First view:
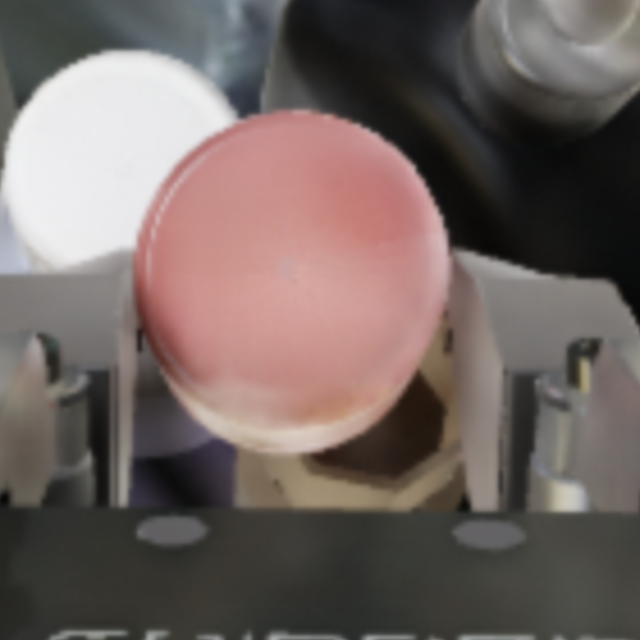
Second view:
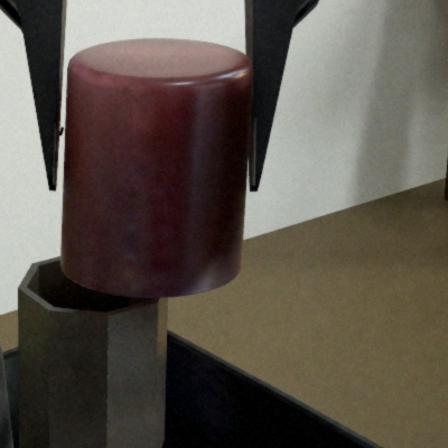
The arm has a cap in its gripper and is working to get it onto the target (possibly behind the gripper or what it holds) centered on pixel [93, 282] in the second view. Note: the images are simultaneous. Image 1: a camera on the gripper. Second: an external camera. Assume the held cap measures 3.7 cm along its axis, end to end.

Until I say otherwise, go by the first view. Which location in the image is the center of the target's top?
(373, 376)
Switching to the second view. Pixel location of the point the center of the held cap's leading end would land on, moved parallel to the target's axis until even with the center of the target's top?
(150, 298)
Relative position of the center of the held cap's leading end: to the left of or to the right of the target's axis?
Right
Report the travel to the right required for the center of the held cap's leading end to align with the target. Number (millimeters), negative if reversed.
-9.9
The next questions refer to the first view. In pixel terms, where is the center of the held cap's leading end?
(288, 313)
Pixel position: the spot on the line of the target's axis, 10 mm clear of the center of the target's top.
(379, 358)
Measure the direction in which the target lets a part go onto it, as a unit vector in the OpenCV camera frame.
[0.02, 0.32, 0.95]
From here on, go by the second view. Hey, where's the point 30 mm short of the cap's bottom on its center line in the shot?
(154, 96)
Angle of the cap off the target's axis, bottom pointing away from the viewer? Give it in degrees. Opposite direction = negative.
-5.0
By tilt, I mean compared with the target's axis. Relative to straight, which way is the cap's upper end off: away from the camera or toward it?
Its upper end is off away from the camera.
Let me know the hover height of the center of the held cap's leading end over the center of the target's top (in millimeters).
6.0 mm
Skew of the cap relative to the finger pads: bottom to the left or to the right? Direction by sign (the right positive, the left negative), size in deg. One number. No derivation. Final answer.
0.0
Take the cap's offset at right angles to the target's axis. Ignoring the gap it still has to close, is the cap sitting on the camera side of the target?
Yes
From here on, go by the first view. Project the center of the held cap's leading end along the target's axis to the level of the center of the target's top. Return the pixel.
(287, 325)
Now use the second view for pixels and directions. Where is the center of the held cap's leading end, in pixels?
(151, 266)
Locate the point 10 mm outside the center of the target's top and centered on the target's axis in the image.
(94, 230)
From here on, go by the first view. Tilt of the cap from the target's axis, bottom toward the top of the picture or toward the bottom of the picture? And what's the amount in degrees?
Up, 5.0°
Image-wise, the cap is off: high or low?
High
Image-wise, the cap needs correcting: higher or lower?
Lower
